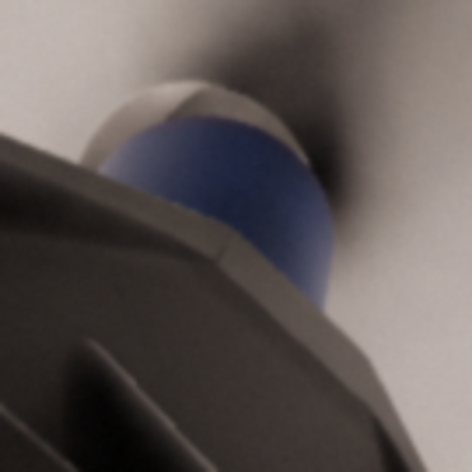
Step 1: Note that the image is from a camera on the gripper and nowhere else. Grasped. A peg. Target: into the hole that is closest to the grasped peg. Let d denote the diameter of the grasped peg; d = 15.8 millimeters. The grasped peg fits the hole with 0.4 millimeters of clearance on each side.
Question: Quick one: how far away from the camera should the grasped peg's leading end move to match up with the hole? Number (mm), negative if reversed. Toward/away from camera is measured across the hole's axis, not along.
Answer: 2.4
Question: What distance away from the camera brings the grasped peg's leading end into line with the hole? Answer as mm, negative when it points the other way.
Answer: 2.4
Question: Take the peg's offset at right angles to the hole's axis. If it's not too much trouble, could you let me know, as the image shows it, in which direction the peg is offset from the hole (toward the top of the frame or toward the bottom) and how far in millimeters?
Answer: Toward the bottom of the frame, 1.6 mm
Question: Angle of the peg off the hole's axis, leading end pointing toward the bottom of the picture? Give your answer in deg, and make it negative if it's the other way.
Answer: -18
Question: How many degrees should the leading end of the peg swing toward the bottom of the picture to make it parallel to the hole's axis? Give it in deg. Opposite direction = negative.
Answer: 18
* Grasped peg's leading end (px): [208, 234]
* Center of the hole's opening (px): [192, 213]
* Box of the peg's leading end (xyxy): [82, 113, 335, 350]
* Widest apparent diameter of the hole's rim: 261 px
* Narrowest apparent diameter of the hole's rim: 244 px
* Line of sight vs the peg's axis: 22 deg
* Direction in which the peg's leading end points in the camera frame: [0.08, -0.36, 0.93]
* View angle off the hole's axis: 19 deg
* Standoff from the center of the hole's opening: 5.3 mm
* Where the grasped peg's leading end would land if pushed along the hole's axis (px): [233, 225]
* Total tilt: 19 deg
